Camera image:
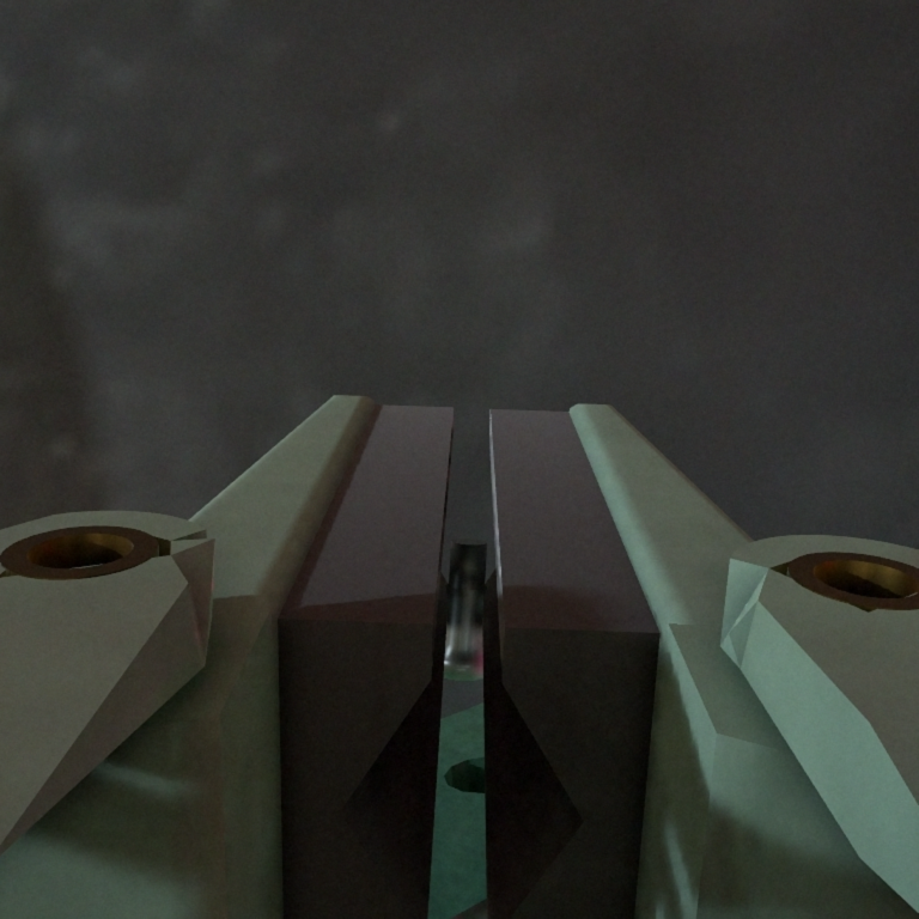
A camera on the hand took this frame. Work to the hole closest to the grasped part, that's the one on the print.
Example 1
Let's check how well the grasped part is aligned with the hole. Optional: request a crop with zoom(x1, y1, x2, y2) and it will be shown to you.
zoom(310, 520, 660, 870)
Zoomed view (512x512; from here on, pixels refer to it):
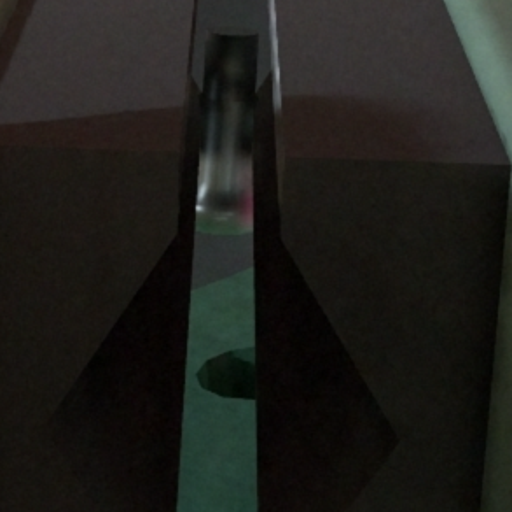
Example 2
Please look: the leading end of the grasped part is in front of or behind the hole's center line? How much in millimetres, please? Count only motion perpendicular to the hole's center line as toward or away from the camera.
Behind, 1.6 mm
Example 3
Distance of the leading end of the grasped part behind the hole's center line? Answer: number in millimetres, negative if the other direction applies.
+1.6
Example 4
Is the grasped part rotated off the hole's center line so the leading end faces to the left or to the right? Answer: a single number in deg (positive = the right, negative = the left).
-7
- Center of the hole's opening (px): (256, 371)
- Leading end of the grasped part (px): (221, 226)
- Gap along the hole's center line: 9.8 mm
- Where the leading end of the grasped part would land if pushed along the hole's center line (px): (232, 363)
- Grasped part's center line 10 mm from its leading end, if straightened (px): (210, 83)
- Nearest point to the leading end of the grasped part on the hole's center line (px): (246, 232)
